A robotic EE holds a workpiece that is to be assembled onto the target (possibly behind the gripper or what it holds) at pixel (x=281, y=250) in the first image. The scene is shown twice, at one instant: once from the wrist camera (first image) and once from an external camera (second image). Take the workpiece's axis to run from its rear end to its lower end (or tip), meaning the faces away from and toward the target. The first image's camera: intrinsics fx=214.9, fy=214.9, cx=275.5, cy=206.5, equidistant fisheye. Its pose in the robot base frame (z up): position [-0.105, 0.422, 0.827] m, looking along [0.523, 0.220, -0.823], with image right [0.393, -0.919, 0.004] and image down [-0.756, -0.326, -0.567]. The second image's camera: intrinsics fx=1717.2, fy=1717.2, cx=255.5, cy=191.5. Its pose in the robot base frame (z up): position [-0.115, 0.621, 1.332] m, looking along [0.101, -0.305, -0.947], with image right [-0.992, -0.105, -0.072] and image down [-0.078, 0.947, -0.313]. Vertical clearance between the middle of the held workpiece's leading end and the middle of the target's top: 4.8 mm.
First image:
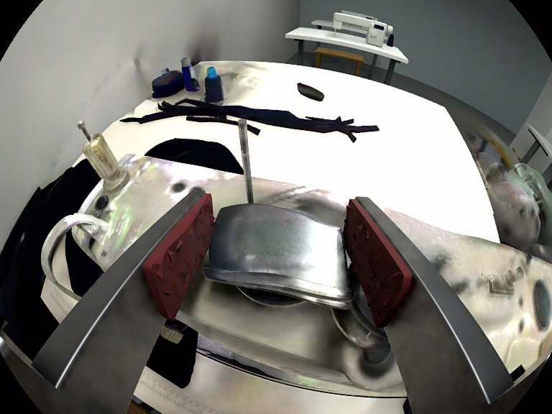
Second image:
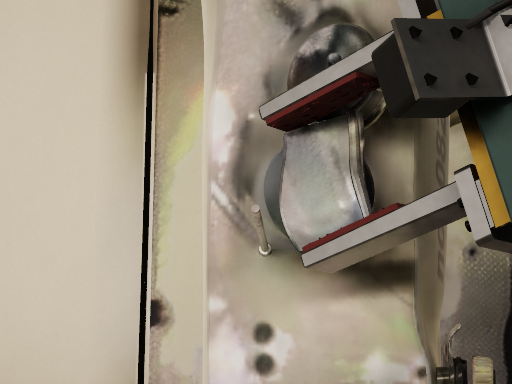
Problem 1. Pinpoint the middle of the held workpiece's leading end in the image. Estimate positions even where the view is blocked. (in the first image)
(280,250)

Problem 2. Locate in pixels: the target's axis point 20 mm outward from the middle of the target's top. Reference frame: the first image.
(283,222)

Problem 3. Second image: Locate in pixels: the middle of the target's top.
(318,188)

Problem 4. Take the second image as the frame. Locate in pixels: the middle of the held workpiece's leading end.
(323,184)

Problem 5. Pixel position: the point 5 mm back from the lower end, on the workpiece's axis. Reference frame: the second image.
(322,179)

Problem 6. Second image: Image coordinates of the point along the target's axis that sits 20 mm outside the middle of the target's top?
(316,170)

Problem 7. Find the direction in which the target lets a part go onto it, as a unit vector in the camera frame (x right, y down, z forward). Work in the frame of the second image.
[0.07, 0.31, 0.95]

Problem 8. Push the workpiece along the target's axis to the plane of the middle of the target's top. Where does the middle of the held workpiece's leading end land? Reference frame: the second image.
(323,188)

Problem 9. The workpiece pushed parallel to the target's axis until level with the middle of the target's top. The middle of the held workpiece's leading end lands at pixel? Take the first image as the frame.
(280,255)

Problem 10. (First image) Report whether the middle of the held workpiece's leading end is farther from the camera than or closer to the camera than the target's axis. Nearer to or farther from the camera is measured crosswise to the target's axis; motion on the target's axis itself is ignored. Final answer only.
Closer

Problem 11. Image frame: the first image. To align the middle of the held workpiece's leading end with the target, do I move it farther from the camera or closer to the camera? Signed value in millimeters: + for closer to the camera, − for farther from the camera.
-2

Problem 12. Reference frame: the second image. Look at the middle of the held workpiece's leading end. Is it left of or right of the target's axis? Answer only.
Right
